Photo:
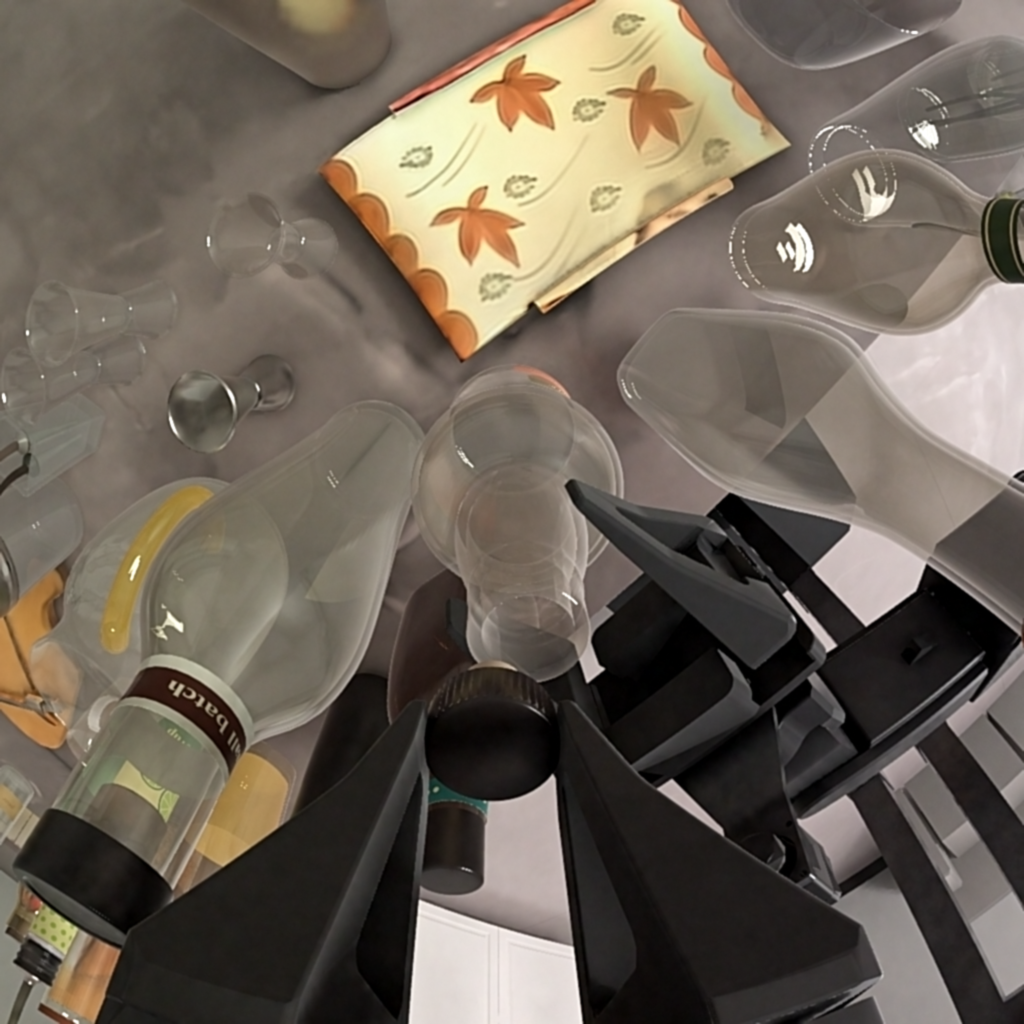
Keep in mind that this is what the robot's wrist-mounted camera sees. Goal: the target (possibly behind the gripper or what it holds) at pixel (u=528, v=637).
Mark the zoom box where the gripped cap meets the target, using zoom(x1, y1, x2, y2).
zoom(370, 580, 640, 850)
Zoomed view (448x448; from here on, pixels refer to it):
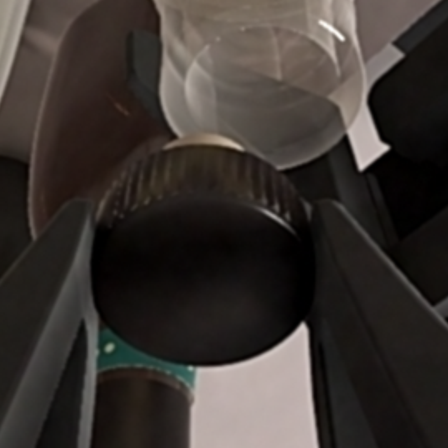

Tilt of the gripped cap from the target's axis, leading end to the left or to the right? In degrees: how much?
1 deg left

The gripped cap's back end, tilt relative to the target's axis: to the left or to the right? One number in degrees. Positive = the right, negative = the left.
1

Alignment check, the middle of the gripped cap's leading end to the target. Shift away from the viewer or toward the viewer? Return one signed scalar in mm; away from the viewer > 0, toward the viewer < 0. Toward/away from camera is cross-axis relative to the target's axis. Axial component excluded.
-11

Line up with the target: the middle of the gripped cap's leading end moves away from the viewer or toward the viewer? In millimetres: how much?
11 mm toward

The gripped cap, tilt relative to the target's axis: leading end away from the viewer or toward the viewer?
away
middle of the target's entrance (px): (263, 95)
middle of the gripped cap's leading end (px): (202, 175)
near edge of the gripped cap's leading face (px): (200, 130)
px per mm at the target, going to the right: 6.9
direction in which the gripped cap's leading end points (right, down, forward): [-0.03, -0.20, 0.98]
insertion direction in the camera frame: [-0.02, -0.38, 0.92]
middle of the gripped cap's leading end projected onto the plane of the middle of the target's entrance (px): (203, 155)
